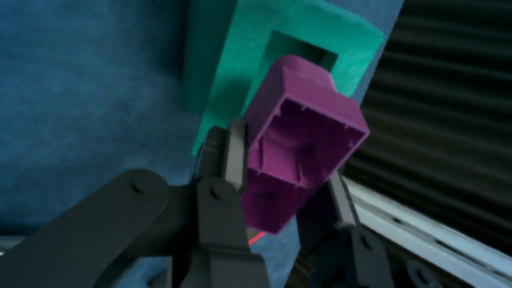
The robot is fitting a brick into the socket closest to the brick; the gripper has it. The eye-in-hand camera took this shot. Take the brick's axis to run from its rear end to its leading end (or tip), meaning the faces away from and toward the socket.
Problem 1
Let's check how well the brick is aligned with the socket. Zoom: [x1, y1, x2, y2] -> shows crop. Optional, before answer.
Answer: [170, 0, 420, 250]
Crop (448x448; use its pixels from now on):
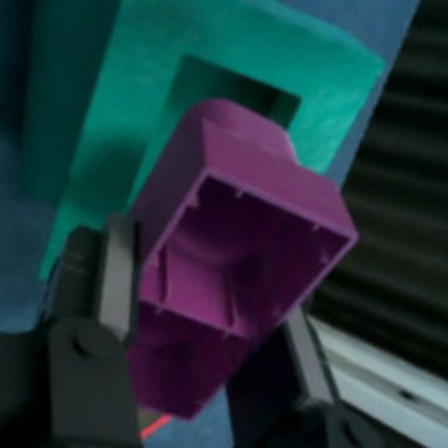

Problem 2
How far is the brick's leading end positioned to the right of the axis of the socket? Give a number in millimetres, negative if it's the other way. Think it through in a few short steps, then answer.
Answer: Leading end at [190, 211], socket at [197, 184]
Gap along the axis ≈ 19.7 mm
Pushed straight in, it lands at [187, 179]
Its miss has a component of 8.9 px left
Scale that way ≈ 3.59 px/mm
Offset = 8.9 / 3.59 = 2.5 mm
Final answer: -2.5

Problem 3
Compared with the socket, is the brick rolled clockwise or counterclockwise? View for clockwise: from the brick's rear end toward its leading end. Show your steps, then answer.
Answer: Across its leading end, its midline runs from [139, 190] to [237, 231]
Matched to the socket, that would run from [137, 194] to [240, 227]
So it's rolled about 6° clockwise
Final answer: clockwise

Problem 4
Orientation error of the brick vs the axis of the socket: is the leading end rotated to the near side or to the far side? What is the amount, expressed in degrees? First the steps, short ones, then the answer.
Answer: If it were straight, the brick would be seen about 27° from end-on
It's seen about 34° from end-on
Its rear end leans 34 - 27 = 7° to the far side, so its leading end points to the near side
Final answer: 7° to the near side

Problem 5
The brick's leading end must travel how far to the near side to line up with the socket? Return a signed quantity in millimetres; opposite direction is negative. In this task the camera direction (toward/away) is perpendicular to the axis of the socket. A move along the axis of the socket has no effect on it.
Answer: -1.9

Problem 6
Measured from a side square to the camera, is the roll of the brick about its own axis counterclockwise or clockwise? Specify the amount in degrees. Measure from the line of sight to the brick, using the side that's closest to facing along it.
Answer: 31° clockwise

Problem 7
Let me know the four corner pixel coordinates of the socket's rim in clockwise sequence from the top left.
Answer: [183, 51], [303, 97], [207, 289], [106, 257]

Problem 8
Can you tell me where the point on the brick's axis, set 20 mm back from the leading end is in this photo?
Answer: [193, 262]

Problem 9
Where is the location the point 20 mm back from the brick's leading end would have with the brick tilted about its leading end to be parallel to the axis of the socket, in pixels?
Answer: [193, 252]
